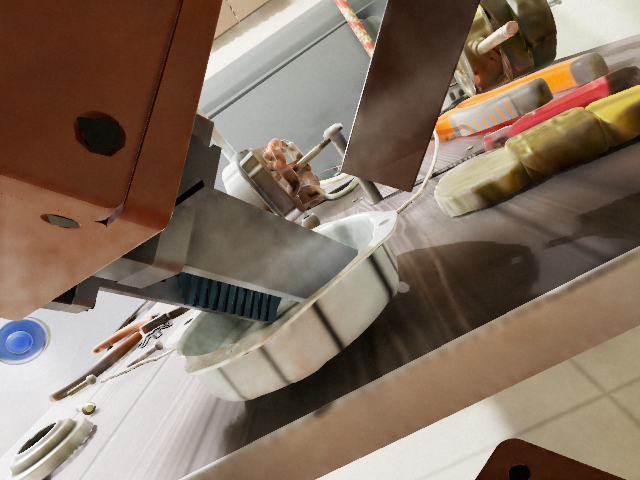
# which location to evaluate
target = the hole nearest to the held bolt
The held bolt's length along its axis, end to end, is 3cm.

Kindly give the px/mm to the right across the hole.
2.9

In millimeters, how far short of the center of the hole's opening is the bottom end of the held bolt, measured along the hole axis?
6.8 mm

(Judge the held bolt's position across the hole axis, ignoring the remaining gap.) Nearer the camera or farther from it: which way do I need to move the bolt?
Nearer the camera.

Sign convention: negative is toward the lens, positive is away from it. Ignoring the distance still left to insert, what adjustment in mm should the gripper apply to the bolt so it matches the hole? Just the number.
-2.4

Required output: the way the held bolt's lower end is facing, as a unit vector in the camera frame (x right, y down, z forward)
[0.56, 0.80, 0.19]

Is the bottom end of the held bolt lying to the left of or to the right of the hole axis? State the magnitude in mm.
1.9 mm right

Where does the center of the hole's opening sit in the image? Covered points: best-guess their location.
(384, 222)

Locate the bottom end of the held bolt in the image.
(378, 201)

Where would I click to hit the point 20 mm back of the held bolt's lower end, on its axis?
(347, 153)

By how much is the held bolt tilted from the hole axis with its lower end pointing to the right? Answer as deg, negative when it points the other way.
3

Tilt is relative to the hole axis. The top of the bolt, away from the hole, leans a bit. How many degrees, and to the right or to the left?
3° to the left

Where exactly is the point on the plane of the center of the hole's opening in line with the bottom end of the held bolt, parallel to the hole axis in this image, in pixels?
(388, 218)
